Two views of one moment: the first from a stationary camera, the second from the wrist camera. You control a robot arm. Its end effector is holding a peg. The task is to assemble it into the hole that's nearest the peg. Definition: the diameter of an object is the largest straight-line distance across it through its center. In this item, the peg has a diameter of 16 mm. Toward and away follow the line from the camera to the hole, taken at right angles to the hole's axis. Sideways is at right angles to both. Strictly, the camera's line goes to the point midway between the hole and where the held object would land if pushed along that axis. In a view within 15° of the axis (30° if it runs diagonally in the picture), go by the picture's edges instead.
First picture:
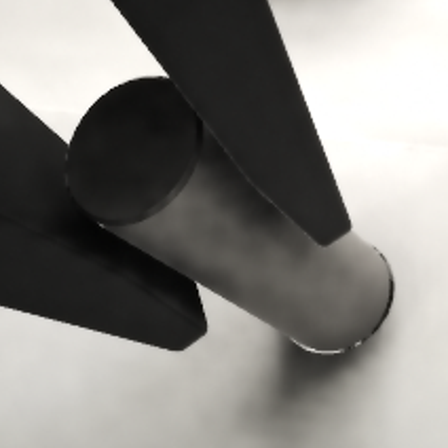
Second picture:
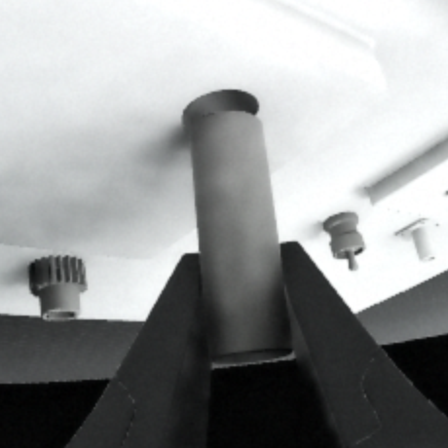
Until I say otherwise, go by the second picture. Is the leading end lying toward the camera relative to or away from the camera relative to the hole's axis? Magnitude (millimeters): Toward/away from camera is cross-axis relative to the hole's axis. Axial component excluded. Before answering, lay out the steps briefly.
The second picture: leading end at [225, 128], hole at [220, 113]
The first picture: leading end at [335, 294], hole at [334, 294]
Let g be the gap along the axis, d the offset away from the second picture's camera, and s the offset to the right in the second picture
s ≈ 0.5 mm
In the second picture it looks 3.4 mm out along the axis: 0.84 g + 0.54 d = 3.4
In the first picture it looks 0.0 mm out along the axis: 0.52 g - 0.84 d - 0.17 s = 0.0
Solving: g = 2.9 mm, d = 1.7 mm
Final answer: 1.7 mm away
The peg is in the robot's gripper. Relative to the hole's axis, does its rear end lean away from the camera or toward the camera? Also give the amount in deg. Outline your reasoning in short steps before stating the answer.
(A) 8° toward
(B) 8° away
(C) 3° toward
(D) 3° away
If it were straight, the peg would be seen about 59° from end-on
It's seen about 62° from end-on
Its rear end leans 62 - 59 = 3° away from the camera, so its leading end points toward the camera
Final answer: D
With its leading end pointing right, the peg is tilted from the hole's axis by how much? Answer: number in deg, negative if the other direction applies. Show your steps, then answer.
Leading end at [225, 128]
30 mm back along its center line: [240, 261]
If it were straight, that would be at [254, 257]
The difference has a component of 14.7 px left
At about 5.11 px/mm, that's 14.7 / 5.11 = 2.9 mm
Its rear end leans asin(2.9 / 30) = 6° that way, so its leading end points right
Final answer: 6
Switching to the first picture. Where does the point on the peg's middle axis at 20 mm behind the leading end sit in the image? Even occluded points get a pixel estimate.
[266, 245]
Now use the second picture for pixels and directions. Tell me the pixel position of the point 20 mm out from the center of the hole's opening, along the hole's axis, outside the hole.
[238, 195]
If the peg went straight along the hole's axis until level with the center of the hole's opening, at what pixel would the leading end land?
[223, 117]
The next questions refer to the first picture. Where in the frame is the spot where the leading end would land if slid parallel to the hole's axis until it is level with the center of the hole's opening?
[342, 302]
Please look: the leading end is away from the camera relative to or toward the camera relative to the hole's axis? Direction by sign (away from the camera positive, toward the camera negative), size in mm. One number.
-1.8
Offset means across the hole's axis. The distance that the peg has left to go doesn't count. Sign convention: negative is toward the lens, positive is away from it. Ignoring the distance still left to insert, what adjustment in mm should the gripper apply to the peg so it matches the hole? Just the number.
1.8
